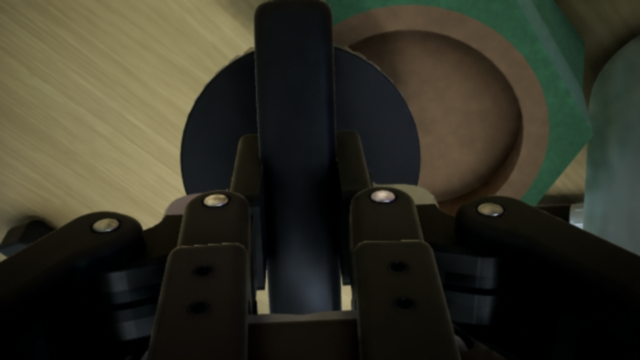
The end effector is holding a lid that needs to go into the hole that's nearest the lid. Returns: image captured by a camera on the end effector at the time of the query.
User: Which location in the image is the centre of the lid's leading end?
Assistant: [300, 146]

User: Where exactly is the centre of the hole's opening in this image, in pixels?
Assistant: [409, 134]

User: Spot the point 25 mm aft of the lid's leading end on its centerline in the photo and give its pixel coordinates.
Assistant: [300, 167]

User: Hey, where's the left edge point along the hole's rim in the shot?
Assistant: [305, 101]

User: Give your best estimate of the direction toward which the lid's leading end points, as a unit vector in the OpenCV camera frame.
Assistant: [-0.03, -0.28, 0.96]

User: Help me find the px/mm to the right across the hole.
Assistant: 3.1

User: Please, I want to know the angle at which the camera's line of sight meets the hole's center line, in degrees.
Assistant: 29

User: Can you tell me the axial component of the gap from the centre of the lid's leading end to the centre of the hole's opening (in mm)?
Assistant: 15

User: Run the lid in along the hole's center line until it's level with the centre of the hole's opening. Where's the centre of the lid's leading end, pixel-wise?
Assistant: [310, 124]

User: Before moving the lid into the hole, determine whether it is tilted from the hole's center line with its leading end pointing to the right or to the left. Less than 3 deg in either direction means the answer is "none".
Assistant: Left

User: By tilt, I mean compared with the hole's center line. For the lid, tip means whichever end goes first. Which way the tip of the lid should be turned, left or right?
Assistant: It should be turned to the right.

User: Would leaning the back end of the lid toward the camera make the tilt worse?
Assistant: Yes

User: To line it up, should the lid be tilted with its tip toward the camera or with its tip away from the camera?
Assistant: Tilt it 20° with its tip toward the camera.

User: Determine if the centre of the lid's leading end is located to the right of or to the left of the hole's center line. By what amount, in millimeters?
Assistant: 32 mm left

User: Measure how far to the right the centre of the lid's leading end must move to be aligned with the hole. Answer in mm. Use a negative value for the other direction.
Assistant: 32
